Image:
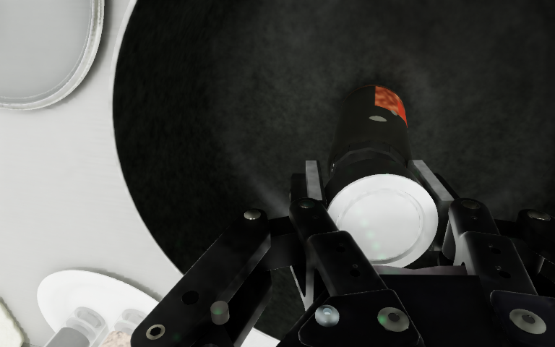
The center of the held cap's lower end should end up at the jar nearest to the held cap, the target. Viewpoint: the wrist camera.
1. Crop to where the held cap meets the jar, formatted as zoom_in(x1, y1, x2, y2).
zoom_in(270, 90, 490, 310)
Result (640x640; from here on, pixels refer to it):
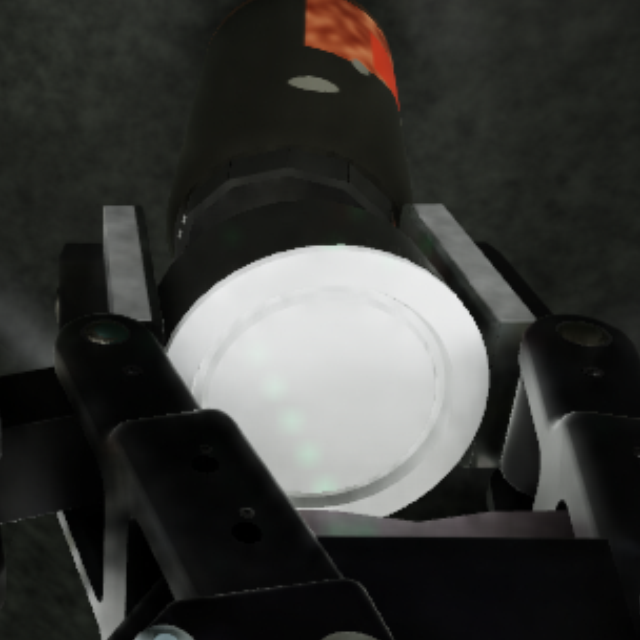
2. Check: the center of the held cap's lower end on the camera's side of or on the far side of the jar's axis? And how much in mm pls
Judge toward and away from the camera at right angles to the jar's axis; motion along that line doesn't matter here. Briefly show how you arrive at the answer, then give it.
Leading end at (292, 336), jar at (284, 266)
Gap along the axis ≈ 23.5 mm
Pushed straight on, it lands at (295, 248)
Its miss has a component of 17.9 px towards the camera
Scale that way ≈ 5.3 px/mm
Offset = 17.9 / 5.3 = 3.4 mm
Answer: camera's side, 3.4 mm
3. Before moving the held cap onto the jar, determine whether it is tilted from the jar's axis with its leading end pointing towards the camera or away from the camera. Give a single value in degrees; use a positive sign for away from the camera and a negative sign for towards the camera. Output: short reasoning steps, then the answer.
Leading end at (292, 336)
10 mm back along its center line: (308, 373)
If it were straight, that would be at (290, 382)
The difference has a component of 8.2 px towards the camera
At about 5.98 px/mm, that's 8.2 / 5.98 = 1.4 mm
Its rear end leans asin(1.4 / 10) = 8° that way, so its leading end points away from the camera
Answer: 8
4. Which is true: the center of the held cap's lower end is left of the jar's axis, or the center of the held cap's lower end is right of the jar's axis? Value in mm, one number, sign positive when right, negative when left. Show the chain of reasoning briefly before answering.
Leading end at (292, 336), jar at (284, 266)
Gap along the axis ≈ 23.5 mm
Pushed straight on, it lands at (295, 248)
Its miss has a component of 10.1 px right
Scale that way ≈ 6.49 px/mm
Offset = 10.1 / 6.49 = 1.6 mm
Answer: 1.6
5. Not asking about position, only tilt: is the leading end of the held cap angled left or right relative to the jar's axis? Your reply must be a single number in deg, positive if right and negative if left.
-13
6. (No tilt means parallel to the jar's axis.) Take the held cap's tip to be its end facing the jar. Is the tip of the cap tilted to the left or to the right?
The tip is tilted to the left.
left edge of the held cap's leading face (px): (143, 342)
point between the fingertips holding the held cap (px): (262, 259)
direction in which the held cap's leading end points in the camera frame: [0.03, -0.40, 0.92]
